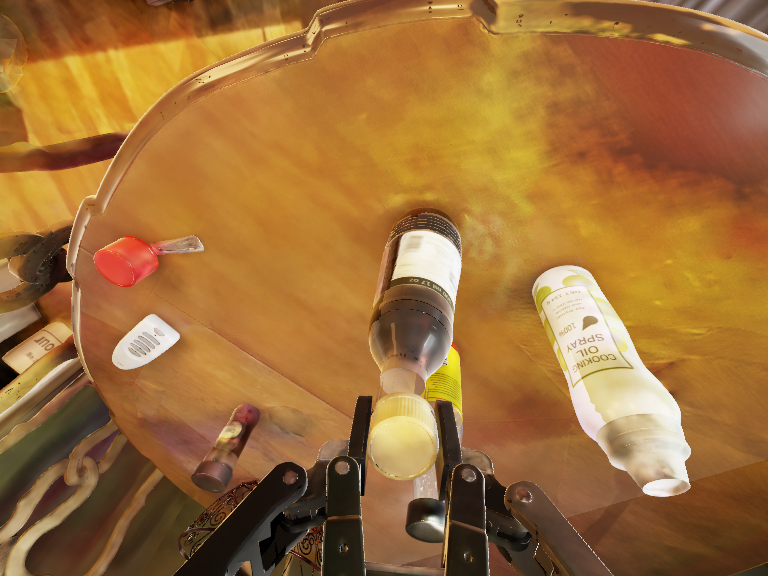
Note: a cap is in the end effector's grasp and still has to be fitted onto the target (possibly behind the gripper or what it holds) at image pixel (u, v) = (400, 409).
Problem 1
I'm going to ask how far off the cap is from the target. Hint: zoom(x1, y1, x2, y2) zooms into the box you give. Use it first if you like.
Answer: zoom(350, 340, 480, 470)
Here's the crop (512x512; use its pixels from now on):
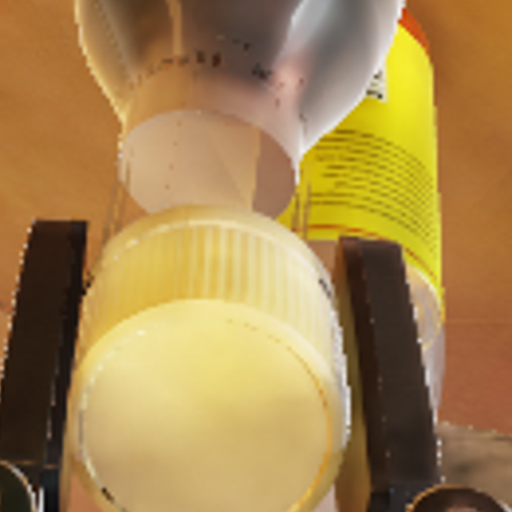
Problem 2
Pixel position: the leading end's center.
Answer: (207, 326)
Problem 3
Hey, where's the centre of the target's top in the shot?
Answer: (200, 272)
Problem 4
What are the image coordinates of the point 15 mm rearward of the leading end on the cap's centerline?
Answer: (205, 404)
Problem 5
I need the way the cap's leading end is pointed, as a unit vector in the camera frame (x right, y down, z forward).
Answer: [0.06, -0.21, 0.98]
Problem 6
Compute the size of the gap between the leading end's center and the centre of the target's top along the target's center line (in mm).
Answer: 8.2
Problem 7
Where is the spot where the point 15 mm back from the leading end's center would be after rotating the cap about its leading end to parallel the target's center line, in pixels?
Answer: (192, 438)
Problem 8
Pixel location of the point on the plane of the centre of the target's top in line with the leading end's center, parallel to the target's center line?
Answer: (214, 271)
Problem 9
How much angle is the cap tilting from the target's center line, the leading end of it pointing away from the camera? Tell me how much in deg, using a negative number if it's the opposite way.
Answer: +21
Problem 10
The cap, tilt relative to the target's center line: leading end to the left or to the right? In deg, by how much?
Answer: 4° left
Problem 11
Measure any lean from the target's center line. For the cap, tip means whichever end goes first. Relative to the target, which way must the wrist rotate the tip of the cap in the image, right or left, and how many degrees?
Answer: Right, 4 degrees
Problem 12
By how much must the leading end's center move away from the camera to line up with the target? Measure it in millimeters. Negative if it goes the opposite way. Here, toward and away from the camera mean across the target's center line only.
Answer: +0.7
